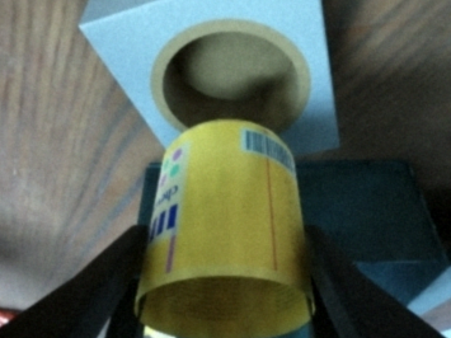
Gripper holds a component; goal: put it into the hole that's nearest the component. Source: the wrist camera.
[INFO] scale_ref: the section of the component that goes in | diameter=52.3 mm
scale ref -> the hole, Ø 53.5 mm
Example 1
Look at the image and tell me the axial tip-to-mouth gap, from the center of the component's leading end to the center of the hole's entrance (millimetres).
20.3
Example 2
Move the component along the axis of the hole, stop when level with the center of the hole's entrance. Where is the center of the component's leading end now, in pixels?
x=229, y=127
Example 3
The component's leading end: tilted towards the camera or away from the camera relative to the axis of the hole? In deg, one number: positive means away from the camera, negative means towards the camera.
4
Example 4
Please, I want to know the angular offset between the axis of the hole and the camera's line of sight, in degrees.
39
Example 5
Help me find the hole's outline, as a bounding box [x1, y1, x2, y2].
[162, 31, 298, 140]
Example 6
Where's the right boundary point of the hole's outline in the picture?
x=298, y=95
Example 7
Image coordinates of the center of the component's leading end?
x=229, y=162
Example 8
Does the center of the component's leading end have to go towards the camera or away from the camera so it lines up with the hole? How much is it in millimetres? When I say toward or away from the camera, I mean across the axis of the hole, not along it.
17.9 mm towards
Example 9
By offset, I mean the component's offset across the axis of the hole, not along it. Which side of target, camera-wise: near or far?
Far.
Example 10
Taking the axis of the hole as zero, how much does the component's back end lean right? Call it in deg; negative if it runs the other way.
-1
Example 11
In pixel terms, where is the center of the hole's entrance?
x=231, y=93
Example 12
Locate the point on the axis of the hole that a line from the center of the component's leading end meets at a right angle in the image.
x=231, y=130
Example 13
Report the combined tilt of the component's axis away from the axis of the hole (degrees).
4
